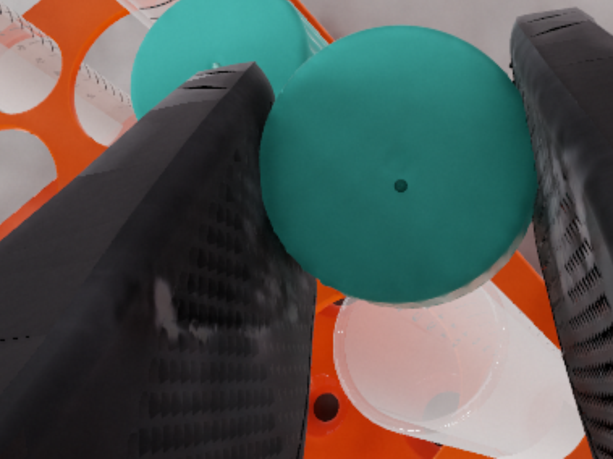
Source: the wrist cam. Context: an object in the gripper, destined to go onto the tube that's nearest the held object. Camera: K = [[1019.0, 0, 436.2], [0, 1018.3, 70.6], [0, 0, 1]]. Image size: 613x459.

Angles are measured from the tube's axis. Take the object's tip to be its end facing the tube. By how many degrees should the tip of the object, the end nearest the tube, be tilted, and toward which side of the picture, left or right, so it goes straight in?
11° to the right

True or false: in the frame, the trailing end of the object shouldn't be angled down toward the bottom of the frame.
True

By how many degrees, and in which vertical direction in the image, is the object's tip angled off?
11° up

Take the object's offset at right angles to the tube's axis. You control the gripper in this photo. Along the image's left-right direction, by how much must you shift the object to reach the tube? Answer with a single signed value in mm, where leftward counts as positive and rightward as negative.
+2.8 mm

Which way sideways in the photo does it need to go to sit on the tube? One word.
left

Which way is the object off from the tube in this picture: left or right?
right

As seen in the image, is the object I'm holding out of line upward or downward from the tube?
upward
